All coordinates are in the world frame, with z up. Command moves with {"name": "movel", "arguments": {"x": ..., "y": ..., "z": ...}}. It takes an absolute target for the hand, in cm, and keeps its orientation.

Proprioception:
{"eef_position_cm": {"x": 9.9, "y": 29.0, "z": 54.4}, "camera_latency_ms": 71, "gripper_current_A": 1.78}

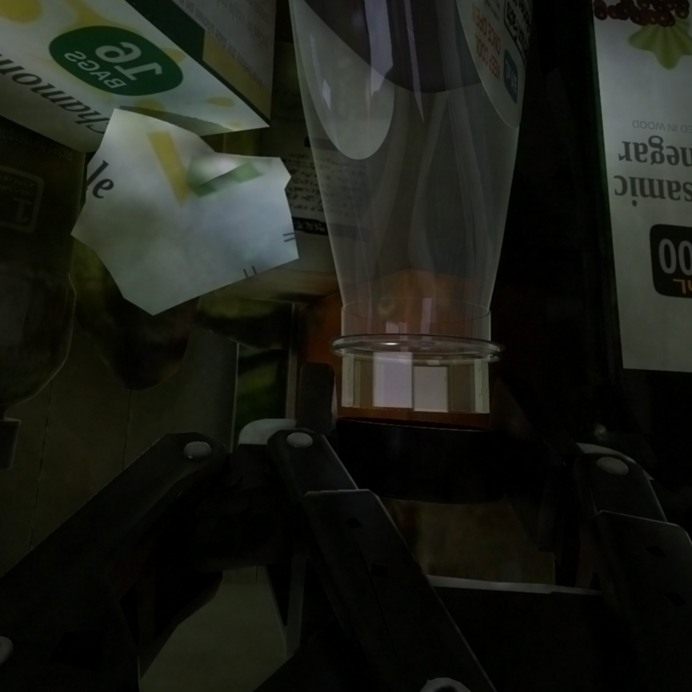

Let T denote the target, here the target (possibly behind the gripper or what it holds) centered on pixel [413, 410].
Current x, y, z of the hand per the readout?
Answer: {"x": 9.9, "y": 29.0, "z": 54.4}
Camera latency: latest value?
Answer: 71 ms
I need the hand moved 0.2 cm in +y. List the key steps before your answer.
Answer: Now at {"x": 9.9, "y": 29.0, "z": 54.4}
Move by {"x": 0.0, "y": 0.2, "z": 0.0}
x: 9.9 + 0.0 = 9.9
y: 29.0 + 0.2 = 29.2
z: 54.4 + 0.0 = 54.4
Answer: {"name": "movel", "arguments": {"x": 9.9, "y": 29.2, "z": 54.4}}
